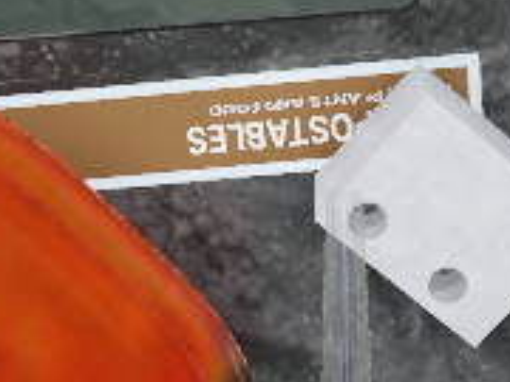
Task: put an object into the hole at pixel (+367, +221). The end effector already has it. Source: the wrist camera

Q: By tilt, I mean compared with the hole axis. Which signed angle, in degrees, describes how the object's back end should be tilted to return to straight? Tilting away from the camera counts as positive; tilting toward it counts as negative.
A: -5°
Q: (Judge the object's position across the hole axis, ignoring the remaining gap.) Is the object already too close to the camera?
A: Yes
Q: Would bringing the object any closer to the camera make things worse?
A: Yes
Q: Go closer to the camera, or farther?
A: Farther.
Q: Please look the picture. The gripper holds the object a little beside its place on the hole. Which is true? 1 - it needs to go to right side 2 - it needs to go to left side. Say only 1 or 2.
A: 1
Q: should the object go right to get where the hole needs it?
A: yes
